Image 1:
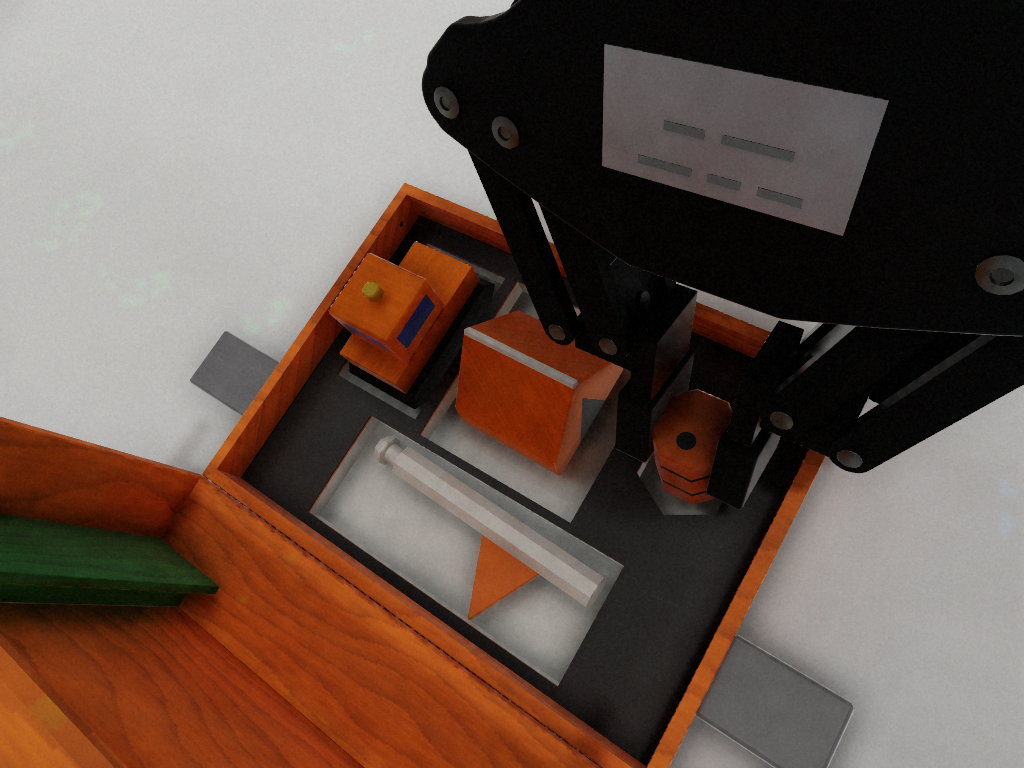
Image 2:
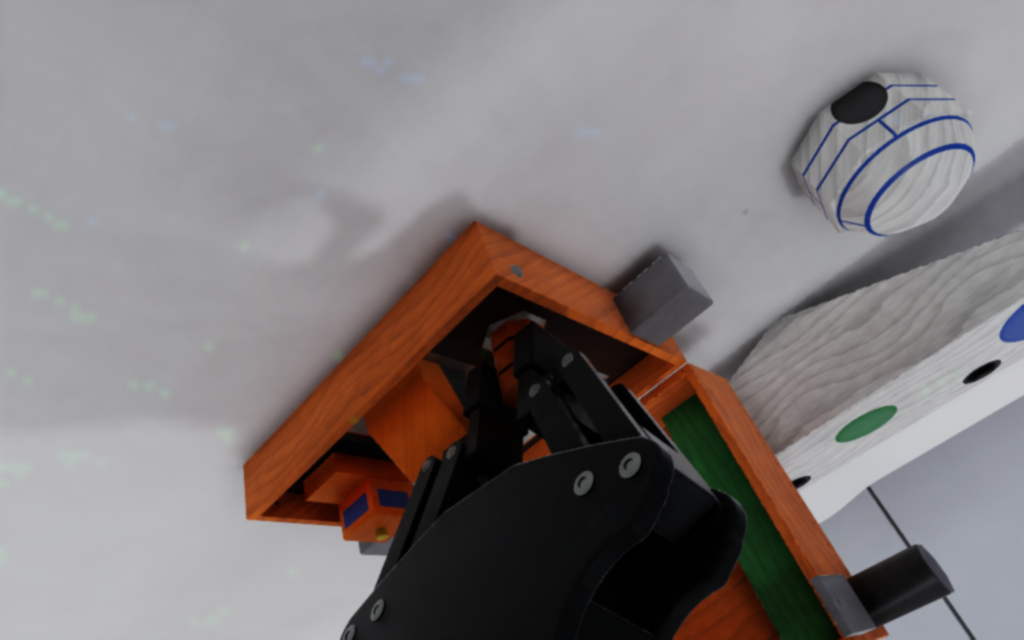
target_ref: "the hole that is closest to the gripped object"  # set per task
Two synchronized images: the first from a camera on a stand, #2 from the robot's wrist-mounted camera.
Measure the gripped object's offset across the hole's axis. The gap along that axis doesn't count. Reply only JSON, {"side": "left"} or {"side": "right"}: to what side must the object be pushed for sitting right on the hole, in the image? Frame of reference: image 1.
{"side": "left"}
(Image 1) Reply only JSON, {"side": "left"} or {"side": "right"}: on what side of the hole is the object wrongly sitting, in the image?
{"side": "right"}
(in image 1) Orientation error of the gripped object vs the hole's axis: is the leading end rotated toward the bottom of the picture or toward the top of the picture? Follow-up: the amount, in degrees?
7° down
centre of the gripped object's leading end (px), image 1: (695, 468)
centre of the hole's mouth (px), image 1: (686, 471)
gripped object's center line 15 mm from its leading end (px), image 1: (694, 440)
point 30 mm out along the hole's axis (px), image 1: (684, 431)
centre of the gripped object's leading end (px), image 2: (516, 335)
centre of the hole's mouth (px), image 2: (514, 335)
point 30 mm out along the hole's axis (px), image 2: (548, 421)
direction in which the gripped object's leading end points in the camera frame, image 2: [-0.18, -0.75, 0.64]
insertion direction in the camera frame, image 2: [-0.30, -0.74, 0.60]
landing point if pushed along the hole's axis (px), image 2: (514, 331)
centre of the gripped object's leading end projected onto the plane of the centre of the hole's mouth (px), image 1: (695, 469)
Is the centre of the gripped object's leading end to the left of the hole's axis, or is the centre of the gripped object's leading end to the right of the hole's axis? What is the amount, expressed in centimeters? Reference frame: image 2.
0.1 cm right
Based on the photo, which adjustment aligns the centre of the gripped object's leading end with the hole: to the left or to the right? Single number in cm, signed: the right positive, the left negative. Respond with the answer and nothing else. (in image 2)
-0.1
